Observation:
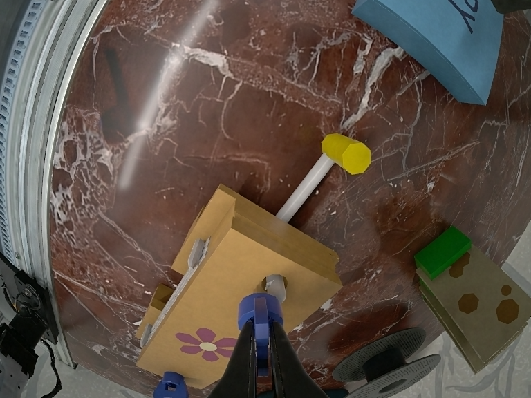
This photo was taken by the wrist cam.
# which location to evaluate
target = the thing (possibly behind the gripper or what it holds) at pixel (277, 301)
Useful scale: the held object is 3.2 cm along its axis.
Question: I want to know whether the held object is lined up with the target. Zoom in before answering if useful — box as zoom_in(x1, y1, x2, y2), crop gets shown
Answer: zoom_in(190, 270, 290, 370)
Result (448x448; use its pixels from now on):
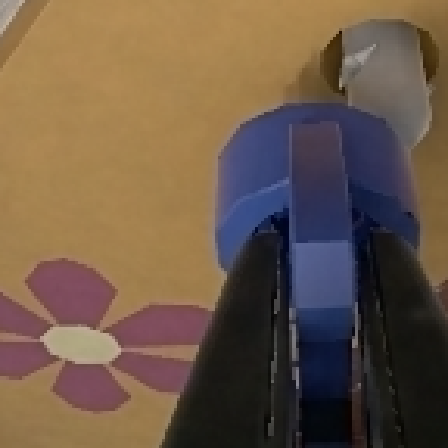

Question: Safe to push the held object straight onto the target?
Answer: Not yet. Swing the held object's back end 5 degrees away from the camera, pivoting on its leading end. Move the held object 9.1 mm right and 2.3 mm toward the camera. Then guide it straight on.
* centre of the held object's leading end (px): [314, 168]
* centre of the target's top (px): [393, 141]
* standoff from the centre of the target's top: 1.1 mm
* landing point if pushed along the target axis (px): [313, 161]
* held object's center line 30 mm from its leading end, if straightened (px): [326, 401]
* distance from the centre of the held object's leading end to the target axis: 9.3 mm
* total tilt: 5 degrees
